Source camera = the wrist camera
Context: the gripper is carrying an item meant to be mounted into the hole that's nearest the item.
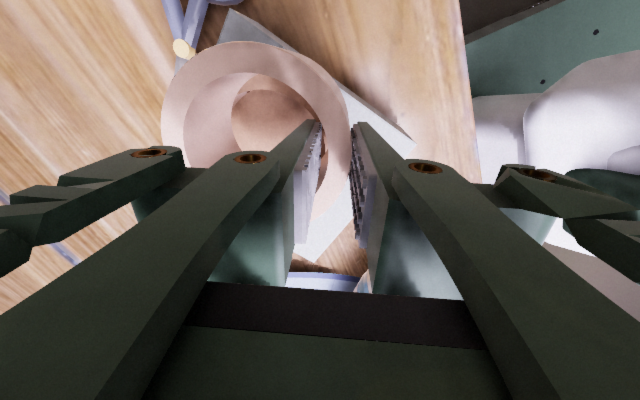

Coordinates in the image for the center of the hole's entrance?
(267, 152)
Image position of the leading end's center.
(281, 127)
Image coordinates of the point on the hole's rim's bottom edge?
(273, 203)
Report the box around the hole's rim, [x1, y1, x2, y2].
[210, 89, 325, 203]
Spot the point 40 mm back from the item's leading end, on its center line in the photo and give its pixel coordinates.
(262, 147)
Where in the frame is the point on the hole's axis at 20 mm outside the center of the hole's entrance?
(259, 162)
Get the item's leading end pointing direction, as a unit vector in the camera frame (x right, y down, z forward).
[0.08, -0.48, 0.88]
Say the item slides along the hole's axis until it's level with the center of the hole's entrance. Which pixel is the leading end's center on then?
(287, 121)
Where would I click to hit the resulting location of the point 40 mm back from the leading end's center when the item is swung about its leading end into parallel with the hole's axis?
(262, 147)
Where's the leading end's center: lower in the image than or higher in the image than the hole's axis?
Higher
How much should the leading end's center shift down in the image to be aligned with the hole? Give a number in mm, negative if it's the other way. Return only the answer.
21.7
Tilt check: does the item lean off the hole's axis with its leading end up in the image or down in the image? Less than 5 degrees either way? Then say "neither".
neither
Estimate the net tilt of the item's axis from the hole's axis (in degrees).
0 degrees
